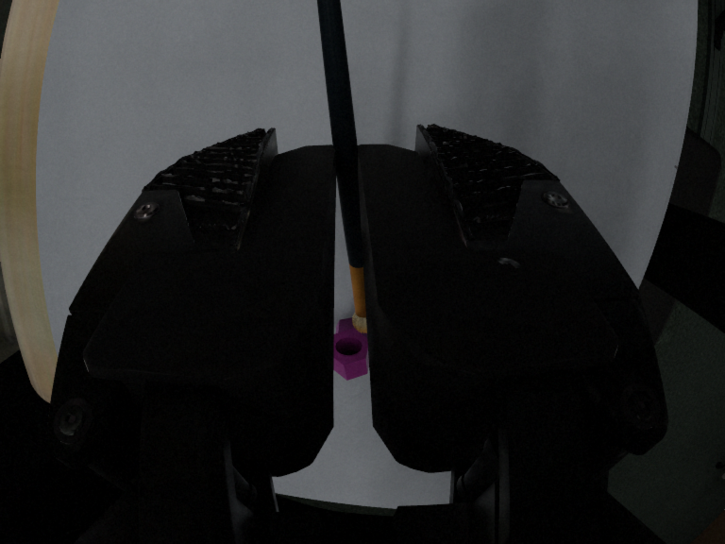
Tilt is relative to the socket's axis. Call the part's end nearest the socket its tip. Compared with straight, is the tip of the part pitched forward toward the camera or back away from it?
The tip is pitched back away from the camera.
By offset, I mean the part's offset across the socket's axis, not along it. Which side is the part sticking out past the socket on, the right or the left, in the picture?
right
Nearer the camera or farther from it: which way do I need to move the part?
Farther from it.
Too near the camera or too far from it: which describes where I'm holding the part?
Too near the camera.
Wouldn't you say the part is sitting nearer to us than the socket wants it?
Yes
